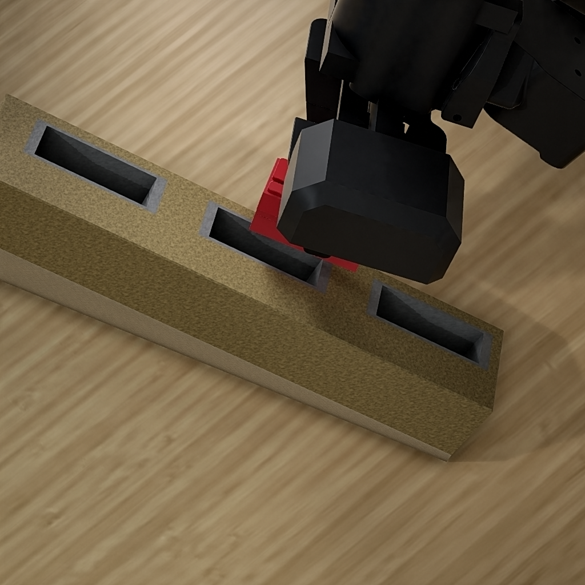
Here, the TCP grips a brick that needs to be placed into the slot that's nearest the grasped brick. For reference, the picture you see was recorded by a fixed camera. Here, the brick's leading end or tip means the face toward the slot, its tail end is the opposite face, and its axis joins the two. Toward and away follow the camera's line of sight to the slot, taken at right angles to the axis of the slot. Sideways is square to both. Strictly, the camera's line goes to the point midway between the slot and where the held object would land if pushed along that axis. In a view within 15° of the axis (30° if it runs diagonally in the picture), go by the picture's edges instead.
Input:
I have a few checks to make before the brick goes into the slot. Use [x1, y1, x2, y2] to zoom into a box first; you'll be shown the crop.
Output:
[160, 30, 500, 370]
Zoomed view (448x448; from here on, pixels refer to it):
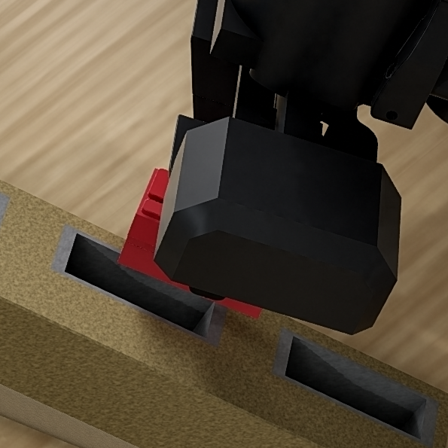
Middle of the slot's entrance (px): (141, 285)
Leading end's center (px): (193, 275)
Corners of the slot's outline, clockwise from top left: (76, 233), (215, 299), (206, 338), (64, 271)
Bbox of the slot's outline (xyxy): [64, 233, 215, 338]
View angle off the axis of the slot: 46°
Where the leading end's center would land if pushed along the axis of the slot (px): (184, 287)
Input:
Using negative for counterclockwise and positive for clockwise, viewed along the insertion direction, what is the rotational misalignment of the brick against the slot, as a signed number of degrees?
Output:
+5°
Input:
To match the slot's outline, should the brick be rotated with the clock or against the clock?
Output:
against
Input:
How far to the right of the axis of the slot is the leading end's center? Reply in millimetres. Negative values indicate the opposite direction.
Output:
12
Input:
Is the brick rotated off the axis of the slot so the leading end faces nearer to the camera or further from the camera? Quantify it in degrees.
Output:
1° nearer
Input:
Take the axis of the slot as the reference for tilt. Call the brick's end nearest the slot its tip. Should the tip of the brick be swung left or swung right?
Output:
It should be swung left.
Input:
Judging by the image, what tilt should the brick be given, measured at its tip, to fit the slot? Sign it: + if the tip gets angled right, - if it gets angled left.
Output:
-9°
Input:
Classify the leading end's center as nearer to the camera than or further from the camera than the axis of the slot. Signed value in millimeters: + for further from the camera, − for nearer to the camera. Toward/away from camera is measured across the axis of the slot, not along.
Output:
11
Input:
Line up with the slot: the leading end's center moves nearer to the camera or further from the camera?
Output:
Nearer
